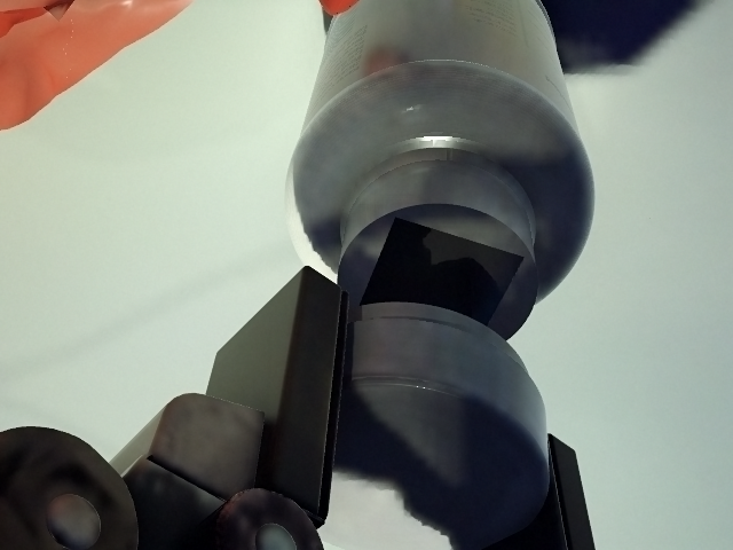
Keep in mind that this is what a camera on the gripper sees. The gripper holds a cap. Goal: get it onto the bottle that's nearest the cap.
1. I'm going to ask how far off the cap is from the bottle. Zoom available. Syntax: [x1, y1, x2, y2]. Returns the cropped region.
[180, 140, 590, 550]
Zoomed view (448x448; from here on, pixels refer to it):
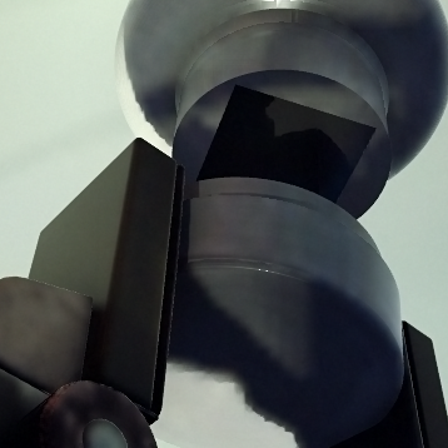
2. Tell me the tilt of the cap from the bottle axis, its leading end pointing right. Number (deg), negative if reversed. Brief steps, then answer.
Leading end at (247, 276)
10 mm back along its center line: (241, 336)
If it were straight, that would be at (245, 333)
The difference has a component of 3.8 px left
At about 7.95 px/mm, that's 3.8 / 7.95 = 0.5 mm
Its back end leans asin(0.5 / 10) = 3° that way, so its leading end points right
=> +3
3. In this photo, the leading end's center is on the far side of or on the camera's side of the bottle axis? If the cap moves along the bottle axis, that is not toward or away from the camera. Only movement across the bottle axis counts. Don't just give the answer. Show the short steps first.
Leading end at (247, 276), bottle at (280, 162)
Gap along the axis ≈ 17.8 mm
Pushed straight on, it lands at (252, 192)
Its miss has a component of 30.9 px away from the camera
Scale that way ≈ 5.3 px/mm
Offset = 30.9 / 5.3 = 5.8 mm
=> far side
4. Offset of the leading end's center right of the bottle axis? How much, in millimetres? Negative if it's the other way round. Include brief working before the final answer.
Leading end at (247, 276), bottle at (280, 162)
Gap along the axis ≈ 17.8 mm
Pushed straight on, it lands at (252, 192)
Its miss has a component of 27.5 px left
Scale that way ≈ 6.79 px/mm
Offset = 27.5 / 6.79 = 4.1 mm
=> -4.1
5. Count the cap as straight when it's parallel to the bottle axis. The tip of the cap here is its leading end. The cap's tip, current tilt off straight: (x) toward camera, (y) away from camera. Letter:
x
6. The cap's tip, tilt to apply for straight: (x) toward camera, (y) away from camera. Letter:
y
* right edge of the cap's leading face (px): (384, 287)
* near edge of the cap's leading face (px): (248, 177)
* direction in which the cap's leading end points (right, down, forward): [0.12, -0.65, 0.75]
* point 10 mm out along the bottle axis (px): (279, 207)
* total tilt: 5 degrees
